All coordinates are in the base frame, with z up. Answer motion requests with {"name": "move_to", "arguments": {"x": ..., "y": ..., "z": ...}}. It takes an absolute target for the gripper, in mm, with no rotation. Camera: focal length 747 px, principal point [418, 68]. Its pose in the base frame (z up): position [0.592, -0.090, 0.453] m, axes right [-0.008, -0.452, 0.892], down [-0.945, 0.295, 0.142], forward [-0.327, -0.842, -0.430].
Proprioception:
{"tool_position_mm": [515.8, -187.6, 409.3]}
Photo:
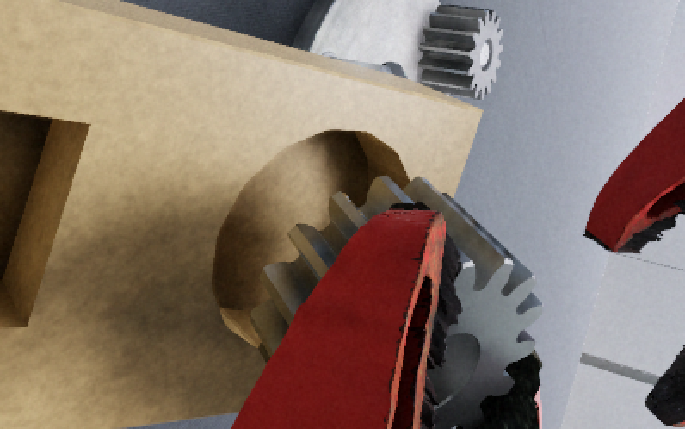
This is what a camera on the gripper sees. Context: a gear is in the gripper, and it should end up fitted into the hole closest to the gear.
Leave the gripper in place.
{"name": "move_to", "arguments": {"x": 515.8, "y": -187.6, "z": 409.3}}
